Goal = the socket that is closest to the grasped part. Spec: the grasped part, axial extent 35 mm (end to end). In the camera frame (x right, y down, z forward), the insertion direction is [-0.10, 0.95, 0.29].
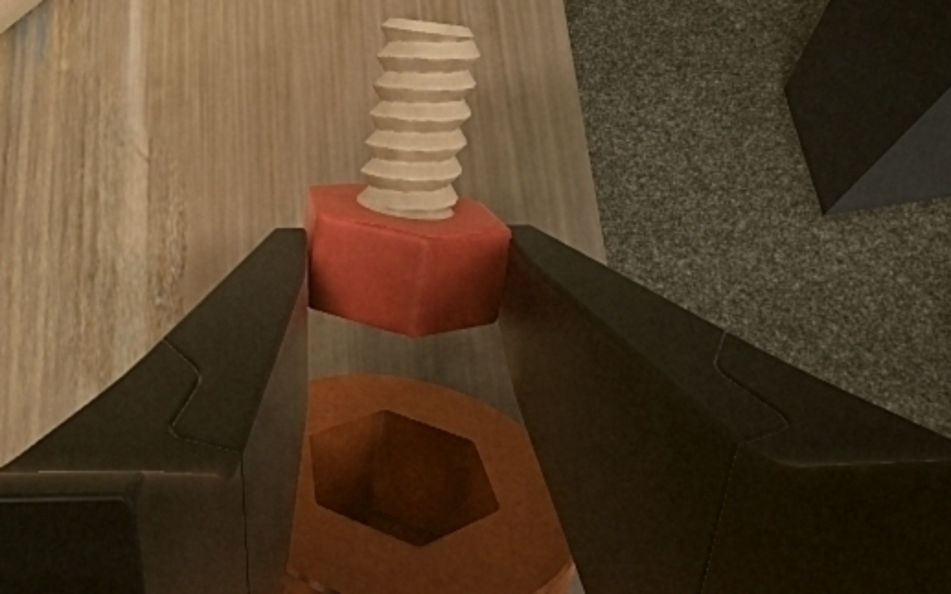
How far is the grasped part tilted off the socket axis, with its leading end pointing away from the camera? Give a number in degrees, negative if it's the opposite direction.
-6.4
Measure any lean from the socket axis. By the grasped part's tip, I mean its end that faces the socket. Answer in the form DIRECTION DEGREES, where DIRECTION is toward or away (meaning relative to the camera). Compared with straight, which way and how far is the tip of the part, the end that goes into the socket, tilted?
toward 6.4
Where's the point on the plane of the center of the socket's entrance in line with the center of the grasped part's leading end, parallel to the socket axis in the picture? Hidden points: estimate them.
(357, 535)
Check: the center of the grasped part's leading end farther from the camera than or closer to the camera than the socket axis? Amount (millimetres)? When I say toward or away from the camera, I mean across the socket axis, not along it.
16.4 mm closer
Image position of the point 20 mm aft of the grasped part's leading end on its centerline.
(414, 145)
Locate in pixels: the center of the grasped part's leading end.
(392, 296)
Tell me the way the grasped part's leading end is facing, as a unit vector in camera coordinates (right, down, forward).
[-0.12, 0.97, 0.19]
